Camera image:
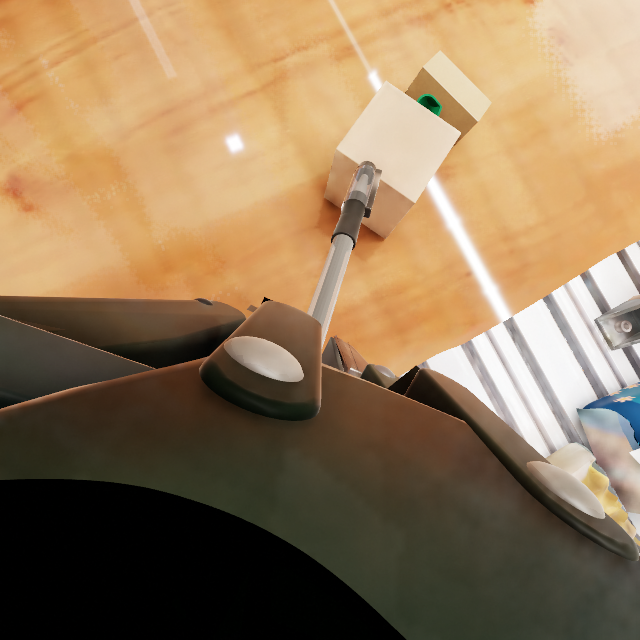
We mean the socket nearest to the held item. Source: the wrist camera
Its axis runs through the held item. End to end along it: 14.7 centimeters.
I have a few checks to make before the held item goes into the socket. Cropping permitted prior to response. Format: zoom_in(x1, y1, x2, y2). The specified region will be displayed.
zoom_in(220, 0, 470, 250)
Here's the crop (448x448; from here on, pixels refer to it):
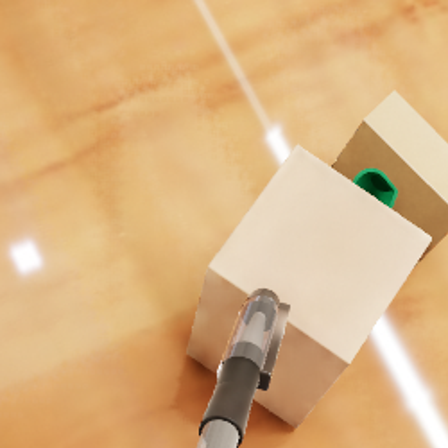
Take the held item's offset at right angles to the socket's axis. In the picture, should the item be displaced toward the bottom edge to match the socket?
Yes
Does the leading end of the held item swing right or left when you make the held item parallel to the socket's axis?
right
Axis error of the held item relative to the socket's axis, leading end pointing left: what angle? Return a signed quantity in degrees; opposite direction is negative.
16.8
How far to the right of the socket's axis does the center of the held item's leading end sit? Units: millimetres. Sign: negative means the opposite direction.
3.2
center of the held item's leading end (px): (267, 305)
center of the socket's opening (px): (373, 192)
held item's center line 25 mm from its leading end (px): (253, 348)
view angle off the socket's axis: 27.6°
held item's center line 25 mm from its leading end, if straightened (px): (229, 347)
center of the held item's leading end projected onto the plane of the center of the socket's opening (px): (386, 174)
